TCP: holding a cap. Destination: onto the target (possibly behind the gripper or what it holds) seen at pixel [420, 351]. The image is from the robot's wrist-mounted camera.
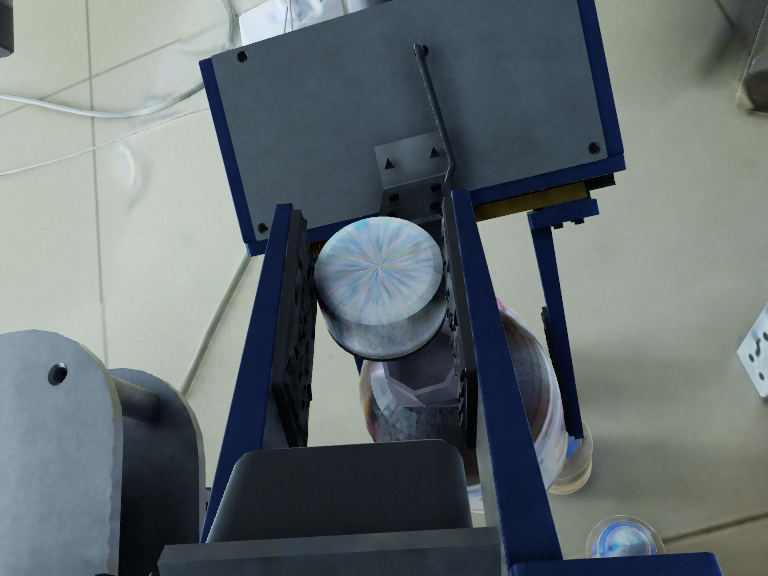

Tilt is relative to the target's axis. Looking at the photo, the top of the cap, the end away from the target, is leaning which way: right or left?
right

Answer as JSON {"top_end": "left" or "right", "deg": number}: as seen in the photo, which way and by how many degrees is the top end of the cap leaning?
{"top_end": "right", "deg": 10.6}

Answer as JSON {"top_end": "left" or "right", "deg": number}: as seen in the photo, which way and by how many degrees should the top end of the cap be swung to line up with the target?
{"top_end": "left", "deg": 10.6}

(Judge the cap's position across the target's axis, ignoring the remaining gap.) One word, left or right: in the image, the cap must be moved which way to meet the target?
right

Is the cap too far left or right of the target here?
left

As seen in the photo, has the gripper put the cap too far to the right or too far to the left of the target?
It has put it too far to the left.

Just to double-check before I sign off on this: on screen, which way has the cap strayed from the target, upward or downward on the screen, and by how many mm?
Upward, 2.4 mm

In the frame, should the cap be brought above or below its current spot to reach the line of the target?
Below

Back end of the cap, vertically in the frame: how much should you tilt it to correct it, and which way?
8.9°, down

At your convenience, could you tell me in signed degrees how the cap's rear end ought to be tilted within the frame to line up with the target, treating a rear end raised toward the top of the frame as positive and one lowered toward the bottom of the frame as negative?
-8.9°
